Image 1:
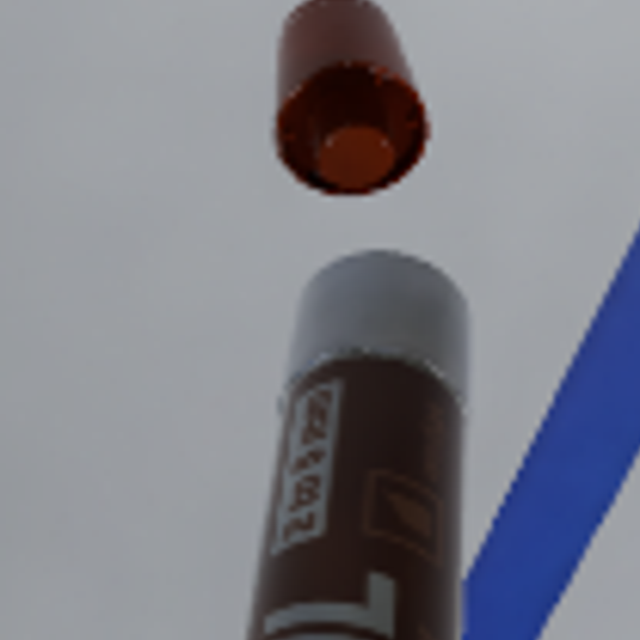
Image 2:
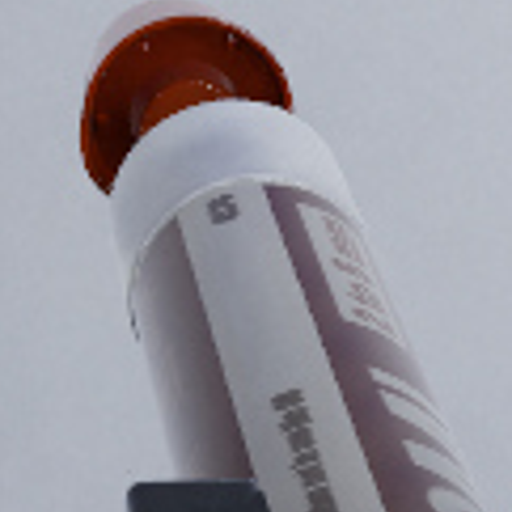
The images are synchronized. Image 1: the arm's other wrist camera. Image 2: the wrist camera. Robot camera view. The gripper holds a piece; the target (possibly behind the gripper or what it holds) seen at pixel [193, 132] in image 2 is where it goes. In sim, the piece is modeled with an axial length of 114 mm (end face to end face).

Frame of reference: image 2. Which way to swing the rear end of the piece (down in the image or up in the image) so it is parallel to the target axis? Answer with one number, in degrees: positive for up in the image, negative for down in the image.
+9
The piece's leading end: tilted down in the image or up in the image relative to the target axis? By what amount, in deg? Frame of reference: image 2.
9° up
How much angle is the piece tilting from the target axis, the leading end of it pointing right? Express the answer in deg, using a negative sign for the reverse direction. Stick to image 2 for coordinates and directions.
-2
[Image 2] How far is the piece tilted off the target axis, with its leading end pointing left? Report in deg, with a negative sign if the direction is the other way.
+2
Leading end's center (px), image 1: [382, 322]
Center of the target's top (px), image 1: [355, 158]
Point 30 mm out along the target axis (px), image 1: [381, 316]
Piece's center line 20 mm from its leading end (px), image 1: [370, 449]
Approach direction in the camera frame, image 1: [-0.02, -0.52, 0.85]
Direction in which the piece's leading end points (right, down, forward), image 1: [0.14, -0.49, 0.86]
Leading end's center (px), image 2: [225, 209]
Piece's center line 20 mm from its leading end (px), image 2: [261, 312]
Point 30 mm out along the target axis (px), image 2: [225, 206]
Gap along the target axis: 31.2 mm
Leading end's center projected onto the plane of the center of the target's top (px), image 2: [192, 132]
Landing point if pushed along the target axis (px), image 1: [356, 157]
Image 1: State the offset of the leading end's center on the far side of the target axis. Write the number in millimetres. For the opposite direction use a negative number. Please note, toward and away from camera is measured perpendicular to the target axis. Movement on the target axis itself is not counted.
-0.1
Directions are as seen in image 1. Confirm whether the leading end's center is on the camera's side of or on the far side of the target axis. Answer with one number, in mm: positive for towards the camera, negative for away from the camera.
+0.1
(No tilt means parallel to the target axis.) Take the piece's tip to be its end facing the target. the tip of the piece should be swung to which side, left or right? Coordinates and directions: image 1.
left
